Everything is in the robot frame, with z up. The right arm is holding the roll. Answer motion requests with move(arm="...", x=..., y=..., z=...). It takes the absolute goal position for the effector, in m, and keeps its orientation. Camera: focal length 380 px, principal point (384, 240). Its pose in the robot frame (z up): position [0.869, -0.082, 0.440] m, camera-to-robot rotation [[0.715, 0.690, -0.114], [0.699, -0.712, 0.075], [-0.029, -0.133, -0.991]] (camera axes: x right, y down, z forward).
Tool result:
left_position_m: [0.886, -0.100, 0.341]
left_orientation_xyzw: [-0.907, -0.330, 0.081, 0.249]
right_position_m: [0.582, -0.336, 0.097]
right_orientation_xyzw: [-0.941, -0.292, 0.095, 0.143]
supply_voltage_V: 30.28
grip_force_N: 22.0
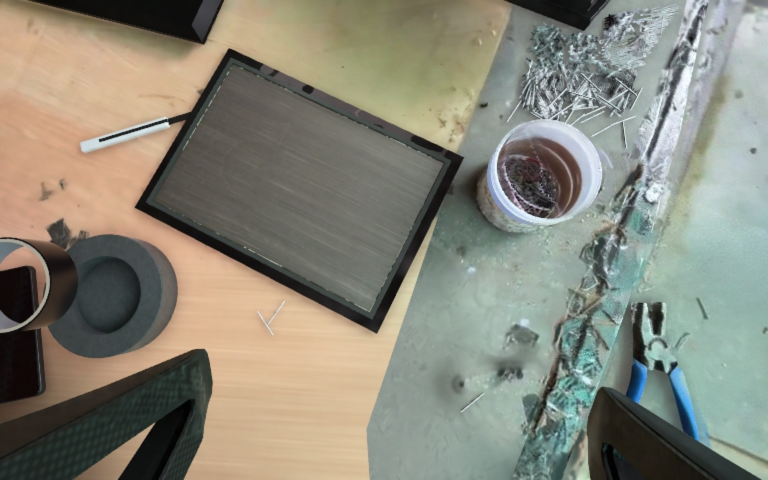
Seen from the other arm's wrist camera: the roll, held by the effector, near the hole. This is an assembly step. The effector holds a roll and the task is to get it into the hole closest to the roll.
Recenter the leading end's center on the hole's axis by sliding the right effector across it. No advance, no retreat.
move(arm="right", x=0.608, y=-0.326, z=0.097)

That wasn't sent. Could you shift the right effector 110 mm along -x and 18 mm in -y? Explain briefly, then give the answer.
Now at [0.582, -0.336, 0.097]
Move by [-0.110, -0.018, 0.000]
x: 0.582 - 0.110 = 0.472
y: -0.336 - 0.018 = -0.354
z: 0.097 + 0.000 = 0.097
Answer: move(arm="right", x=0.472, y=-0.354, z=0.097)
